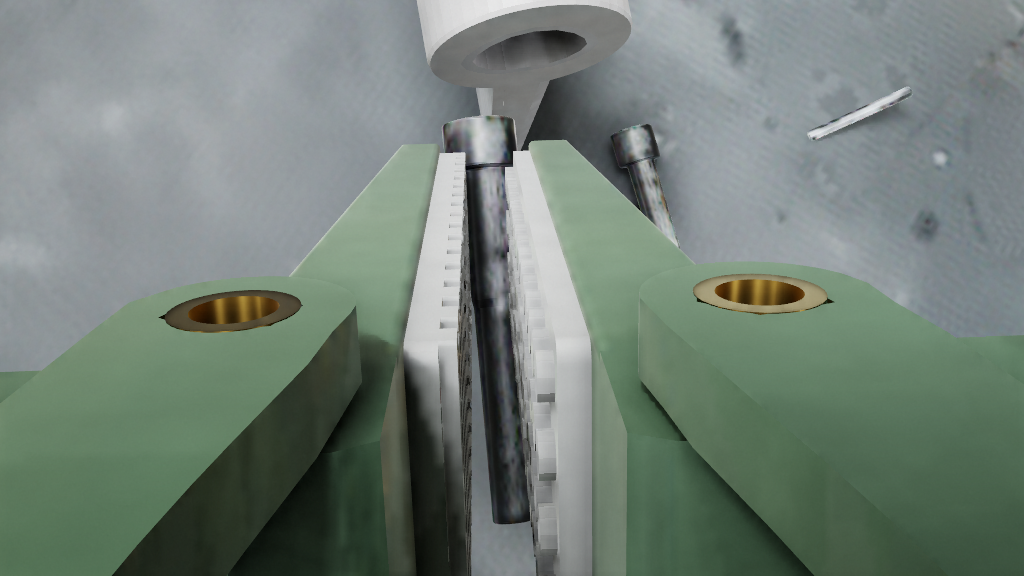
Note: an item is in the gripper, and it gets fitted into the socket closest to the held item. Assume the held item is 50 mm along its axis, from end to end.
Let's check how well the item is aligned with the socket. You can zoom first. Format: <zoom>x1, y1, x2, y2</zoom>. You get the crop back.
<zoom>270, 0, 760, 490</zoom>
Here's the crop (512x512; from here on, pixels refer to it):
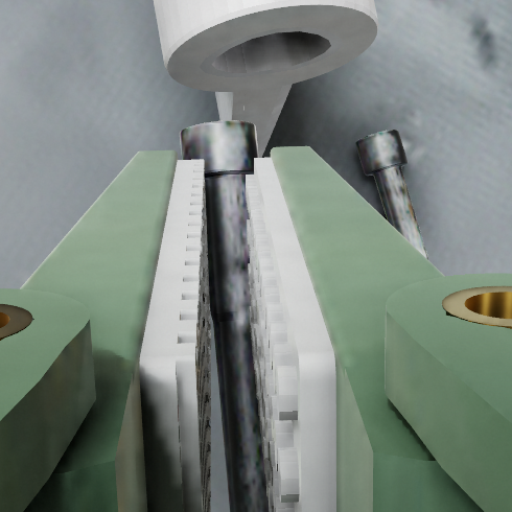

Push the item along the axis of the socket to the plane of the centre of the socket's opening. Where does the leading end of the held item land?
(206, 63)

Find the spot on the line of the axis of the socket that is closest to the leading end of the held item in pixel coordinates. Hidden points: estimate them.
(284, 114)

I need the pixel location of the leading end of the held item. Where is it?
(217, 125)

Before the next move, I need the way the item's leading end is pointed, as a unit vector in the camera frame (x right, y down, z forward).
[-0.10, -0.99, 0.06]

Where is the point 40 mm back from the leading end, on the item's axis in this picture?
(249, 458)

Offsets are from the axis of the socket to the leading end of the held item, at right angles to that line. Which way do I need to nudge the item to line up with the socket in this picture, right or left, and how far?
Right, 8.1 mm

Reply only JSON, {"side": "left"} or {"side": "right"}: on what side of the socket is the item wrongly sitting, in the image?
{"side": "left"}

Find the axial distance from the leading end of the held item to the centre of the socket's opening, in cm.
0.79 cm

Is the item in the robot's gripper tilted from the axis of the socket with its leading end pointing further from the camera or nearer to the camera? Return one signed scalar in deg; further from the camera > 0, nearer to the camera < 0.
-4

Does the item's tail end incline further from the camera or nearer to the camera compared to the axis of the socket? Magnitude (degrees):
Further, 4 degrees

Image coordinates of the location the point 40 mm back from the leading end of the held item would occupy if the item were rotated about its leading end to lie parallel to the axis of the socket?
(276, 456)

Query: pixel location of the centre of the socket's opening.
(272, 52)

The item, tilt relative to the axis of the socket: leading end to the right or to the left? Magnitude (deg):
Right, 5 degrees

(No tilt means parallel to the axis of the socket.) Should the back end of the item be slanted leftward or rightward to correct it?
It should be slanted rightward.
